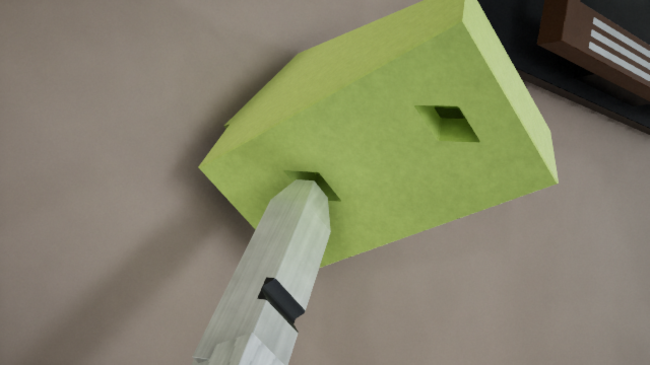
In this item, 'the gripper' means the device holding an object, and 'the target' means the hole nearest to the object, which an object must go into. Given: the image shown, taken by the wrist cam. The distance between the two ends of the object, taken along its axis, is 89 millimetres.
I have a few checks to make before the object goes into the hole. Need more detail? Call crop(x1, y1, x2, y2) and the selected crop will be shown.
crop(160, 105, 420, 365)
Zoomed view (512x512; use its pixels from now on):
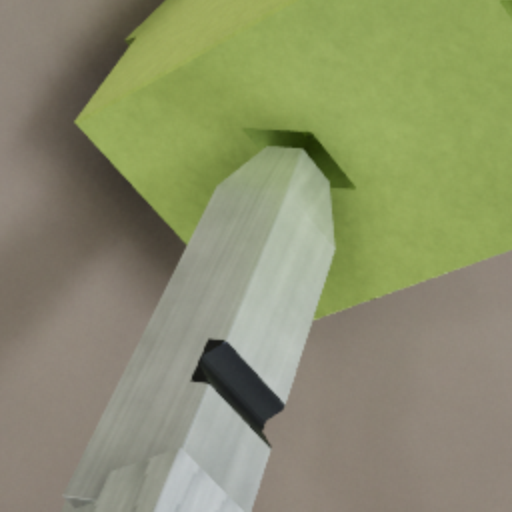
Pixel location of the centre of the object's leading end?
(298, 163)
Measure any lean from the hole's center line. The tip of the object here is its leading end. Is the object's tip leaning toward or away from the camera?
It's leaning away from the camera.
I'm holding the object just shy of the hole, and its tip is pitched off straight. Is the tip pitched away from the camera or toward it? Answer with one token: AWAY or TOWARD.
AWAY
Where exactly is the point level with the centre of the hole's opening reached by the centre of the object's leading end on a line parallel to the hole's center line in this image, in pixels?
(304, 150)
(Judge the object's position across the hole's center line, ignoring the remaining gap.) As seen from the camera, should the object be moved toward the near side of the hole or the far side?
far
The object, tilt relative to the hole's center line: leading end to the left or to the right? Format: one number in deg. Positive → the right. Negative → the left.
-1
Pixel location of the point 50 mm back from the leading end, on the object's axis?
(178, 459)
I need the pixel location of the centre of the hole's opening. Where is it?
(299, 158)
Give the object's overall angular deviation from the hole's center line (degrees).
3 degrees
